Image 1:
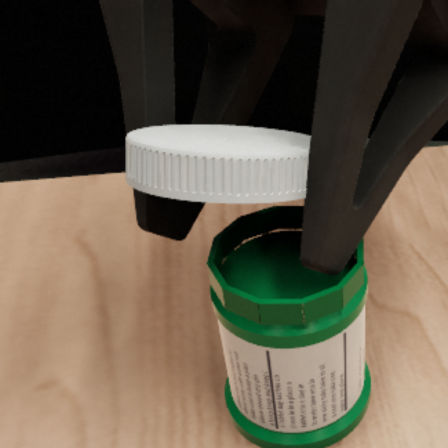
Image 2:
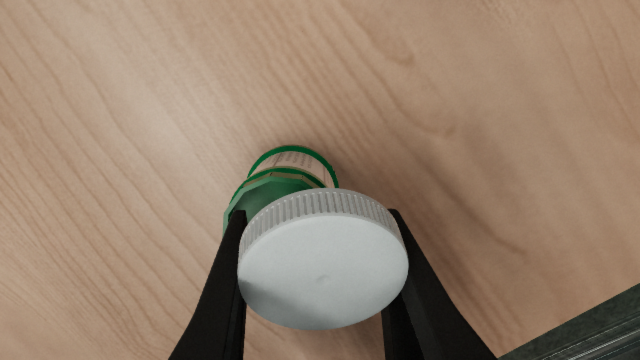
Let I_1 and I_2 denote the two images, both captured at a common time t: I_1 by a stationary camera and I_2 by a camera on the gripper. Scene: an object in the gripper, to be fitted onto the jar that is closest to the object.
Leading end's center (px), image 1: (229, 180)
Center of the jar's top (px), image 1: (287, 250)
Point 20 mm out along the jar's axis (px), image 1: (281, 174)
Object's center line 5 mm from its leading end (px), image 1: (229, 157)
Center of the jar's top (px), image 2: (280, 233)
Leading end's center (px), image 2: (321, 252)
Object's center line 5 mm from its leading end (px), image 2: (322, 267)
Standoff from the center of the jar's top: 16.0 mm
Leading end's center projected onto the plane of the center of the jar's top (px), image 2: (321, 229)
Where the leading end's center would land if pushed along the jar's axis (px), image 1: (237, 240)
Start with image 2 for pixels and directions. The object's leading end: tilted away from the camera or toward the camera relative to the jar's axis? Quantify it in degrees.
21 degrees toward
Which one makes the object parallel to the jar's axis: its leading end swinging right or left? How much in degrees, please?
8 degrees right
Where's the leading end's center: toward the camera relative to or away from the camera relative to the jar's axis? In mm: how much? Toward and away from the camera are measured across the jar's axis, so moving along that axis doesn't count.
3.1 mm toward
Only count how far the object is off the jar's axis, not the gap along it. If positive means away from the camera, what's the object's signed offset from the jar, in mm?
-3.1 mm
